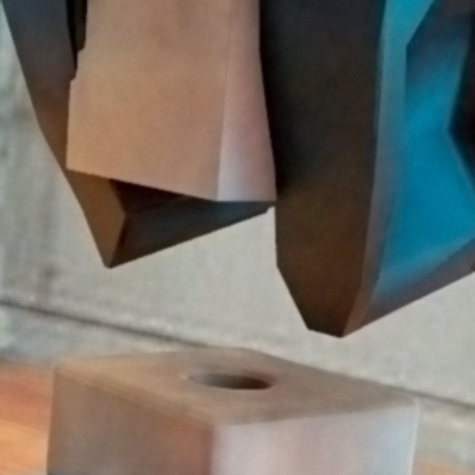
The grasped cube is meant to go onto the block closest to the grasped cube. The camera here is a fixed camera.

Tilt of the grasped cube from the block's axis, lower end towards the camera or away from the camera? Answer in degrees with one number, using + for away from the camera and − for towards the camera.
1
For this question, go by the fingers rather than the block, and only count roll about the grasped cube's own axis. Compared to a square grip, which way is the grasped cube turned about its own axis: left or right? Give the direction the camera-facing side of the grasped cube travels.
left
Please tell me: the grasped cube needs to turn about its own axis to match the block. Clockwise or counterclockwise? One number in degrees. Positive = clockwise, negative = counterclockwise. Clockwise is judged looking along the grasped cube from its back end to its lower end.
-6
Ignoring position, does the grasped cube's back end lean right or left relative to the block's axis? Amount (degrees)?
left, 1 degree
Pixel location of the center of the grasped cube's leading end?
(249, 184)
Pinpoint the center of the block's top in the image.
(232, 377)
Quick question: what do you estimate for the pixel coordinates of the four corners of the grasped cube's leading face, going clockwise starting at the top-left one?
(64, 169), (275, 172), (449, 201), (215, 201)
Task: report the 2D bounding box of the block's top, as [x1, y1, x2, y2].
[44, 343, 430, 422]
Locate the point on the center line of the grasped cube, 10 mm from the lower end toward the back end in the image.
(257, 88)
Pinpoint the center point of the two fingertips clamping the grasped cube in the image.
(274, 267)
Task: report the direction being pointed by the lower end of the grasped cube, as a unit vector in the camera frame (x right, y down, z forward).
[-0.06, 0.97, 0.23]
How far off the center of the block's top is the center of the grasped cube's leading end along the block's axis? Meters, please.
0.0209 m
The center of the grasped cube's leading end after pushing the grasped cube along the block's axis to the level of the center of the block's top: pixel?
(231, 377)
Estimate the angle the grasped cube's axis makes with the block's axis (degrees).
2 degrees
